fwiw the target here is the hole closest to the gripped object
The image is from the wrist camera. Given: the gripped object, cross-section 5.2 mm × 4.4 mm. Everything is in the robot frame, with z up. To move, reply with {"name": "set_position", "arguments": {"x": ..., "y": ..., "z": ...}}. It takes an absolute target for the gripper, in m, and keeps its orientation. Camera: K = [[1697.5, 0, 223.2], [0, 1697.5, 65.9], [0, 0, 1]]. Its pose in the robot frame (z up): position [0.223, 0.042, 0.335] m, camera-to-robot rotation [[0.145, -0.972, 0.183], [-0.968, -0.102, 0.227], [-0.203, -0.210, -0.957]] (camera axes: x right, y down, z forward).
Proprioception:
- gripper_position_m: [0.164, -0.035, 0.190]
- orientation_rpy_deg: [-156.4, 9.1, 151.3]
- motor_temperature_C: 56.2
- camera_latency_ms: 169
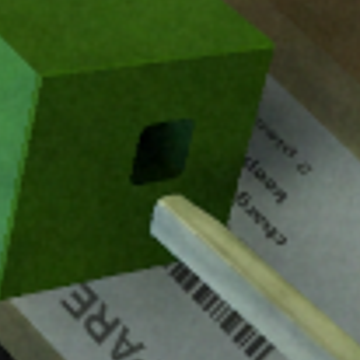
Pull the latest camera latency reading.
169 ms
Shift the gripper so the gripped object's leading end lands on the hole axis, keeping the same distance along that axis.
{"name": "set_position", "arguments": {"x": 0.167, "y": -0.038, "z": 0.188}}
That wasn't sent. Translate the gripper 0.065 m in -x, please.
{"name": "set_position", "arguments": {"x": 0.099, "y": -0.035, "z": 0.190}}
